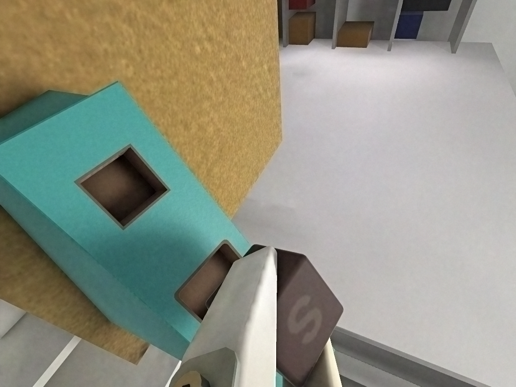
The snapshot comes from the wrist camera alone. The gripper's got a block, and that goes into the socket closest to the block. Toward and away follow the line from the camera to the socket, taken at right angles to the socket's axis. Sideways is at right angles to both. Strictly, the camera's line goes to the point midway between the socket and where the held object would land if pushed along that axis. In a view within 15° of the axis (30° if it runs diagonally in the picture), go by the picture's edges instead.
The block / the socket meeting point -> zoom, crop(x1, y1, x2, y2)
crop(140, 187, 340, 387)
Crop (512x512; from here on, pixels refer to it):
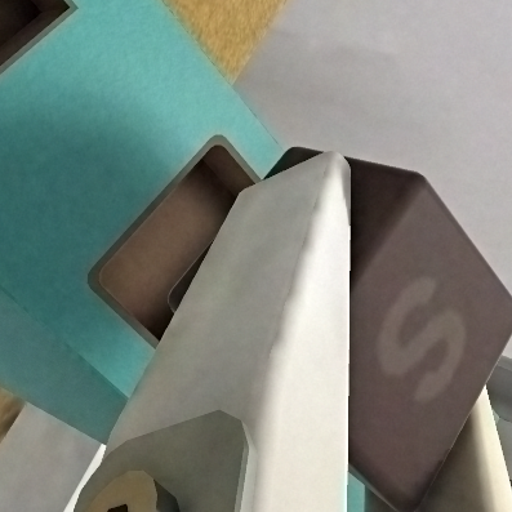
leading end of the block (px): (284, 275)
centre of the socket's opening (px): (212, 260)
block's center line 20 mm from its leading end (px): (361, 314)
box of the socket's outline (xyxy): [93, 139, 309, 385]
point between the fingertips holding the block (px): (359, 256)
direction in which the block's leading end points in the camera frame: [-0.57, 0.04, 0.82]
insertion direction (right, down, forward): [-0.58, 0.04, 0.82]
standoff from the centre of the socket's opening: 0.0266 m
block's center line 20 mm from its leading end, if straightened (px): (362, 313)
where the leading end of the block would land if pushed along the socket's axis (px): (209, 239)
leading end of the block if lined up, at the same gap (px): (286, 301)
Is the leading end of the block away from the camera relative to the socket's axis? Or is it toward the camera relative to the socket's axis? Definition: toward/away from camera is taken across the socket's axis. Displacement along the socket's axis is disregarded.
toward
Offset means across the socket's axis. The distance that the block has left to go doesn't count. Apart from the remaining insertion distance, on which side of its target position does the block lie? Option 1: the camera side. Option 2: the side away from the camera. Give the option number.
1
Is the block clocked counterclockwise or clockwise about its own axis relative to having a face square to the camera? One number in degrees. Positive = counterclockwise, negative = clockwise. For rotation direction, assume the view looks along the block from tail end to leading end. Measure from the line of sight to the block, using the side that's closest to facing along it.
-16
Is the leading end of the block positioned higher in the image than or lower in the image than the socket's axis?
higher
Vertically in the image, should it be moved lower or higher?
Lower
